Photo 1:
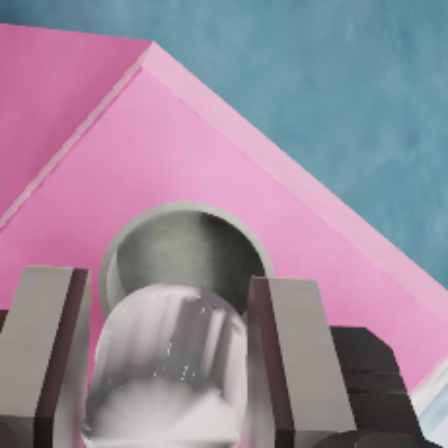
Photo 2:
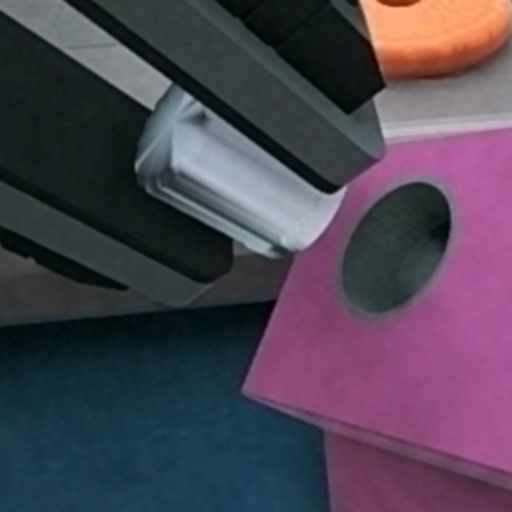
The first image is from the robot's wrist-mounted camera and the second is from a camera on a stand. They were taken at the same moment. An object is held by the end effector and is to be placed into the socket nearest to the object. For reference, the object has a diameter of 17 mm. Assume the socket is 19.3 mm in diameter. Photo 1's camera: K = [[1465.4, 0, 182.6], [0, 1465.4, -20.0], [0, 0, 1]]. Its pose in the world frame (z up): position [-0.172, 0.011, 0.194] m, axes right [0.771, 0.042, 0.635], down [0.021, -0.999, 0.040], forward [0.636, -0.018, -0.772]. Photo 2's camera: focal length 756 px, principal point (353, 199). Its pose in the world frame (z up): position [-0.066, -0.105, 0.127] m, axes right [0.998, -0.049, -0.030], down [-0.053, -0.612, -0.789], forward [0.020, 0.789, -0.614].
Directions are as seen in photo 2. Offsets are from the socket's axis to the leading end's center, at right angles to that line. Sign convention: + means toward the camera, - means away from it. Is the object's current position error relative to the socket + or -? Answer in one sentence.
The error is +.

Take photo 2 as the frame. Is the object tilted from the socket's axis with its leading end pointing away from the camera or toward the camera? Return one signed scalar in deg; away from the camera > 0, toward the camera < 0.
3

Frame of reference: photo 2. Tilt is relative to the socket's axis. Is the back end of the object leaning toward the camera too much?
Yes

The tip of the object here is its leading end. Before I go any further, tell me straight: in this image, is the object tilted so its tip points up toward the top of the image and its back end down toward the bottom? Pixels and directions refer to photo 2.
Yes

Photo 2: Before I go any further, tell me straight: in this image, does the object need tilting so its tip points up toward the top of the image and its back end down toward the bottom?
No
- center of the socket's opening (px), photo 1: (186, 287)
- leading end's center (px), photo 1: (176, 356)
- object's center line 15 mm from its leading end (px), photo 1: (161, 424)
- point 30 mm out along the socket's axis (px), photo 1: (168, 390)
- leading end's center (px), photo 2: (299, 192)
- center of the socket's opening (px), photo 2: (393, 245)
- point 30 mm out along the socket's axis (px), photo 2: (214, 128)
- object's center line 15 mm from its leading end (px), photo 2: (195, 134)
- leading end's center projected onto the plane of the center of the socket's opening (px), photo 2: (395, 254)
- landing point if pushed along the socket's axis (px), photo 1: (185, 300)
